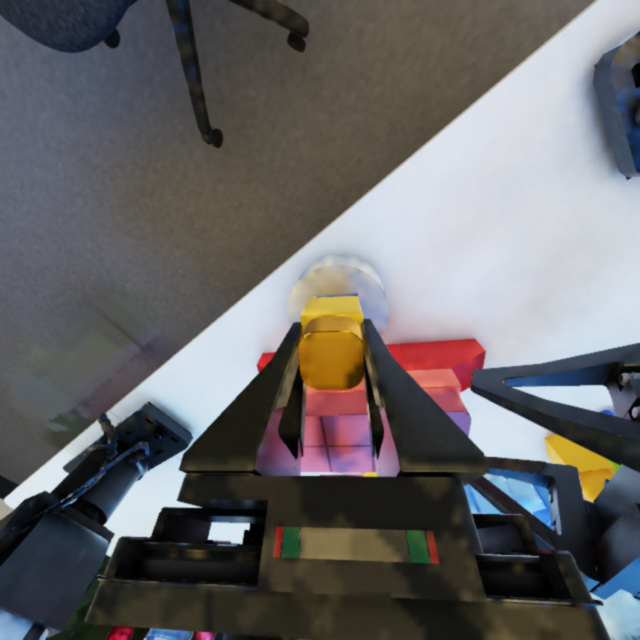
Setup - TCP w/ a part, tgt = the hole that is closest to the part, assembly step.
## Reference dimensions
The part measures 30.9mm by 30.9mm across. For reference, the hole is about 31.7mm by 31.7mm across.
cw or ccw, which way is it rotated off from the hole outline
cw
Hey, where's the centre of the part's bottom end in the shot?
[334, 320]
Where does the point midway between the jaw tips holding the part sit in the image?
[332, 328]
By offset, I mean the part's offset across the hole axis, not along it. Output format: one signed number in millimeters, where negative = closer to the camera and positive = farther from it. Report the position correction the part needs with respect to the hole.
5.5
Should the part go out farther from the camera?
Yes
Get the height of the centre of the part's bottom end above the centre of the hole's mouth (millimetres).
18.4 mm
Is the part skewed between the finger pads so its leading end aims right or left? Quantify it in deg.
0.0 degrees
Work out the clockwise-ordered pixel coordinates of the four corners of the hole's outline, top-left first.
[312, 296], [358, 293], [360, 333], [318, 335]
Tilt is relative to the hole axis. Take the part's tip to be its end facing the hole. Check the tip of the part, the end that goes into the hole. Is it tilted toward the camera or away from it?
Away from it
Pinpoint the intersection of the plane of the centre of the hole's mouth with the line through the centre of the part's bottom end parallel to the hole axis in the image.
[335, 308]
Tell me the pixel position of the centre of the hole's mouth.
[337, 315]
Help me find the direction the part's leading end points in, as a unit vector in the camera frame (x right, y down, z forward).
[0.08, -0.31, 0.95]
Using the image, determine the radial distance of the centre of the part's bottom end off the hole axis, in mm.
5.7 mm
